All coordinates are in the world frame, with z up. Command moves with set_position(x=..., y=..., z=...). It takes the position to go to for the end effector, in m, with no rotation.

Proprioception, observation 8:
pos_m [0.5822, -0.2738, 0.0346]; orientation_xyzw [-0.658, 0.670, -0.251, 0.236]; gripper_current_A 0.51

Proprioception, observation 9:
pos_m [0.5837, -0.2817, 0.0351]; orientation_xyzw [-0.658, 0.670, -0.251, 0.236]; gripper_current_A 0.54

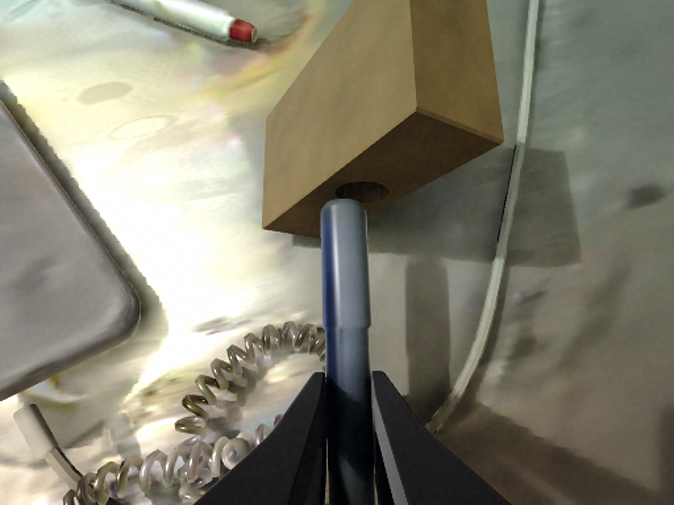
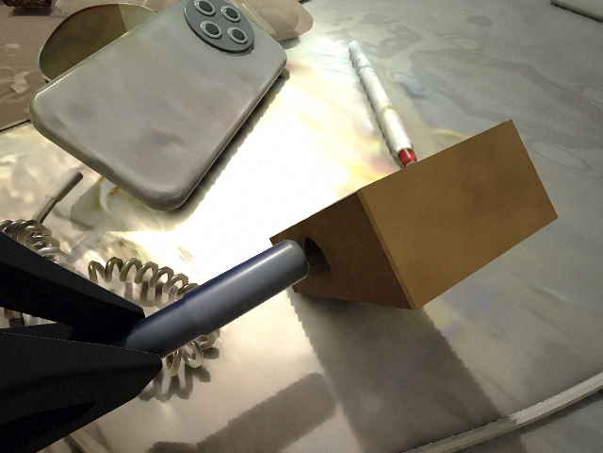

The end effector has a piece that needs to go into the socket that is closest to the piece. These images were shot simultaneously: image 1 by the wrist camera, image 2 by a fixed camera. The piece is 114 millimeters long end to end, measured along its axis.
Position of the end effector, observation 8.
[0.5822, -0.2738, 0.0346]
